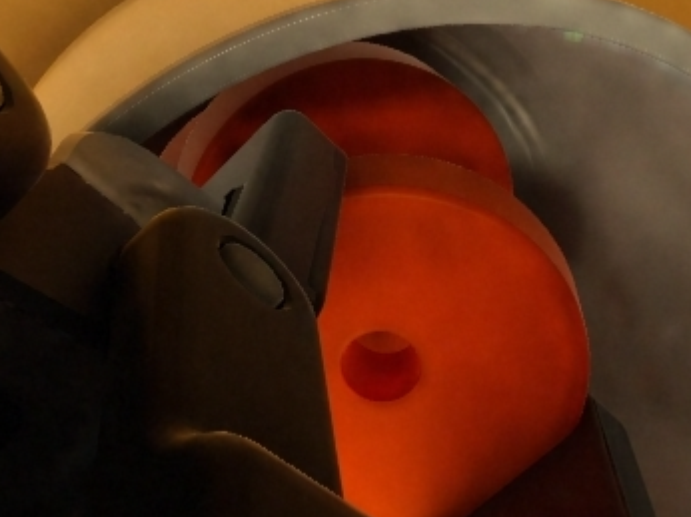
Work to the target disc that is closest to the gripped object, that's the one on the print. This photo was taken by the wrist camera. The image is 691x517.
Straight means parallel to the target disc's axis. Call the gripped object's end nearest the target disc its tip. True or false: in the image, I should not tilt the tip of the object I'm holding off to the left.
False

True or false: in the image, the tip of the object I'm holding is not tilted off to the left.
True

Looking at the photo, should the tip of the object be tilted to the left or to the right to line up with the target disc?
To the left.

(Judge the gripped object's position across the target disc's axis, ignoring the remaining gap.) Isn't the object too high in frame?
No

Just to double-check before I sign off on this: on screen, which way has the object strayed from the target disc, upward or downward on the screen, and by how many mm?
Downward, 5.6 mm
